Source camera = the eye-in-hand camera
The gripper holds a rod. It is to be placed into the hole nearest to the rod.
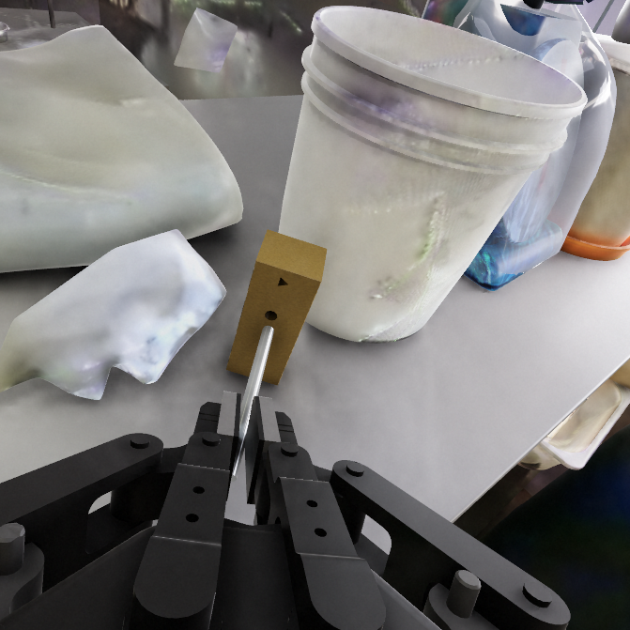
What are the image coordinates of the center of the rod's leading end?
[268, 330]
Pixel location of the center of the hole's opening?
[271, 315]
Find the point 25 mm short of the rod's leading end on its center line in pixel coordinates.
[258, 365]
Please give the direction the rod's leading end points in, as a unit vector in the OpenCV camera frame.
[0.16, -0.65, 0.74]
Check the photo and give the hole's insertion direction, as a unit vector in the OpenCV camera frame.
[0.17, -0.67, 0.72]
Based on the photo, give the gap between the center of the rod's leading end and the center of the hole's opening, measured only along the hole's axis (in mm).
5.7
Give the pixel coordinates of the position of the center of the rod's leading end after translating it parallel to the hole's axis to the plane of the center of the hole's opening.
[270, 322]
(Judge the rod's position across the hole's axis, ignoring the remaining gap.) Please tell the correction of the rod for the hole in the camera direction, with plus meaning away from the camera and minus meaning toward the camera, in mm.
-4.6 mm
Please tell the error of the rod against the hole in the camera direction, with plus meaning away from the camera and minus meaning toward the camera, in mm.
+4.6 mm
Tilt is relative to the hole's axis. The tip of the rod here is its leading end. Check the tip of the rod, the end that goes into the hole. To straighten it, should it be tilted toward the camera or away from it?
Toward the camera
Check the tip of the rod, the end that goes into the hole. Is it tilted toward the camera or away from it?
Away from it
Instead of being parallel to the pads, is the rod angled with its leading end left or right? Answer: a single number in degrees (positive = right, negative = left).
7.9
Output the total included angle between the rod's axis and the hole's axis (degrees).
1.6
